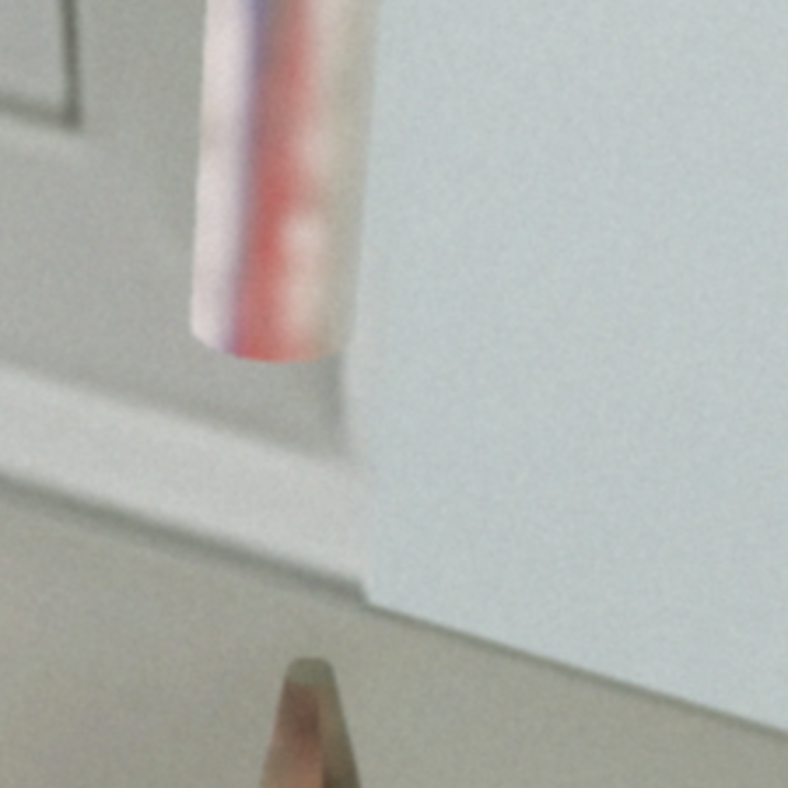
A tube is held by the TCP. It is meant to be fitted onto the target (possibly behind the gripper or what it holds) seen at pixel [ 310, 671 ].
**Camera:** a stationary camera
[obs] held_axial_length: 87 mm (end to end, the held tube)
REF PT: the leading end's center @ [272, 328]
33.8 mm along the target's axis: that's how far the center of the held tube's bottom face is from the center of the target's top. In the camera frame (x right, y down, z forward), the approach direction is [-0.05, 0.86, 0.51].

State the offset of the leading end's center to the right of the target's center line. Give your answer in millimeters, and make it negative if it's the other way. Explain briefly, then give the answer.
Leading end at [272, 328], target at [310, 671]
Gap along the axis ≈ 33.8 mm
Pushed straight on, it lands at [274, 698]
Its miss has a component of 36.2 px to the left
Scale that way ≈ 12.41 px/mm
Offset = 36.2 / 12.41 = 2.9 mm
Answer: -2.9

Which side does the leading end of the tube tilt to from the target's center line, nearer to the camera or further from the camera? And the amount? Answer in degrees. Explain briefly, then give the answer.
Leading end at [272, 328]
20 mm back along its center line: [289, 67]
If it were straight, that would be at [272, 75]
The difference has a component of 9.6 px further from the camera
At about 5.59 px/mm, that's 9.6 / 5.59 = 1.7 mm
Its upper end leans asin(1.7 / 20) = 5° that way, so its leading end points nearer to the camera
Answer: Nearer, 5 deg

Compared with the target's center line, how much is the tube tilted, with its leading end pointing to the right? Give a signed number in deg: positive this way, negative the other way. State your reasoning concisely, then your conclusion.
Leading end at [272, 328]
20 mm back along its center line: [289, 67]
If it were straight, that would be at [272, 75]
The difference has a component of 17.5 px to the right
At about 14.38 px/mm, that's 17.5 / 14.38 = 1.2 mm
Its upper end leans asin(1.2 / 20) = 3° that way, so its leading end points to the left
Answer: -3

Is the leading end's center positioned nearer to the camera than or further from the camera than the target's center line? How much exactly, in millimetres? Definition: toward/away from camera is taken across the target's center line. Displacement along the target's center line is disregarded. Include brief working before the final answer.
Leading end at [272, 328], target at [310, 671]
Gap along the axis ≈ 33.8 mm
Pushed straight on, it lands at [274, 698]
Its miss has a component of 26.7 px nearer to the camera
Scale that way ≈ 7.37 px/mm
Offset = 26.7 / 7.37 = 3.6 mm
Answer: Nearer, 3.6 mm
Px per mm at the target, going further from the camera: 7.3
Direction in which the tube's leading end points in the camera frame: [-0.11, 0.90, 0.43]
